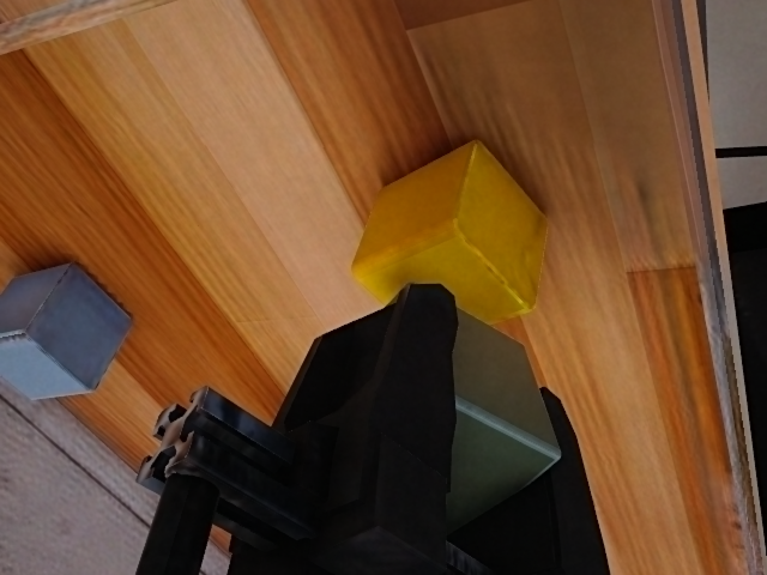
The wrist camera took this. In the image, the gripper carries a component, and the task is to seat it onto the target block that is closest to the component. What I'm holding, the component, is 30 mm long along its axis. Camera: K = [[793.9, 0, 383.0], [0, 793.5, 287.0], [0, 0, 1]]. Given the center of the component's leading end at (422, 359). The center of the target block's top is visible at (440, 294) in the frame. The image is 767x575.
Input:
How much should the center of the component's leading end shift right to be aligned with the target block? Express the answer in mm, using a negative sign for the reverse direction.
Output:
+0.1

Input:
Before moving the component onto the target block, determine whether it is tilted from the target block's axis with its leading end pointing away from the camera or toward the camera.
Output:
away

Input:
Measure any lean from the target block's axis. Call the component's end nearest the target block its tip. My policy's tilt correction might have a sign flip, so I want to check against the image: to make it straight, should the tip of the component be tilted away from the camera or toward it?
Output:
The tip should be tilted toward the camera.

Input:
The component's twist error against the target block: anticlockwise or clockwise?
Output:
The twist error is anticlockwise.

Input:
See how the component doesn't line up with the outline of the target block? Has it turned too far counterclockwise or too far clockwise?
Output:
counterclockwise

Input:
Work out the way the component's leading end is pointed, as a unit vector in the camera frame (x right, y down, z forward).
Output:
[-0.07, -0.57, 0.82]

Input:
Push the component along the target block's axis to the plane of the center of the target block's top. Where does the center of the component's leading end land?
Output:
(440, 292)

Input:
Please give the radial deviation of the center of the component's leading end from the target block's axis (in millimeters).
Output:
0.5
